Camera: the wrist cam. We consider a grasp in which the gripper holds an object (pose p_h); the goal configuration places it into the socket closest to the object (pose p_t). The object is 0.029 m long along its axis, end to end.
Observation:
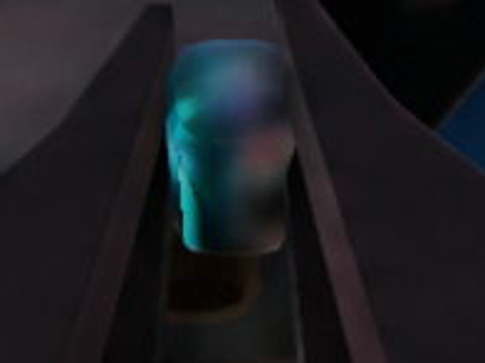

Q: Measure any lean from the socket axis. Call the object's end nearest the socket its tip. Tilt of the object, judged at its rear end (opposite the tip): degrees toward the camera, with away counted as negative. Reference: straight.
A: 4°
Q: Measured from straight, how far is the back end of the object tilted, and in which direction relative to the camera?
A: 4°, toward the camera
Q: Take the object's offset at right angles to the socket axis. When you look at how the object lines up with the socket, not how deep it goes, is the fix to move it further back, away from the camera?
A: No
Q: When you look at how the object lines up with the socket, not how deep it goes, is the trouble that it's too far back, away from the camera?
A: Yes
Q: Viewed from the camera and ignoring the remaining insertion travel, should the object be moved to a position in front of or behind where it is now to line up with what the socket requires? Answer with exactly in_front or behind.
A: in_front
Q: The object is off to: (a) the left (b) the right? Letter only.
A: b
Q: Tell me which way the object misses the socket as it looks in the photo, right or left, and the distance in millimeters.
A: Right, 6.2 millimeters
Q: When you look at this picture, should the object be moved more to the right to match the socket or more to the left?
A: left
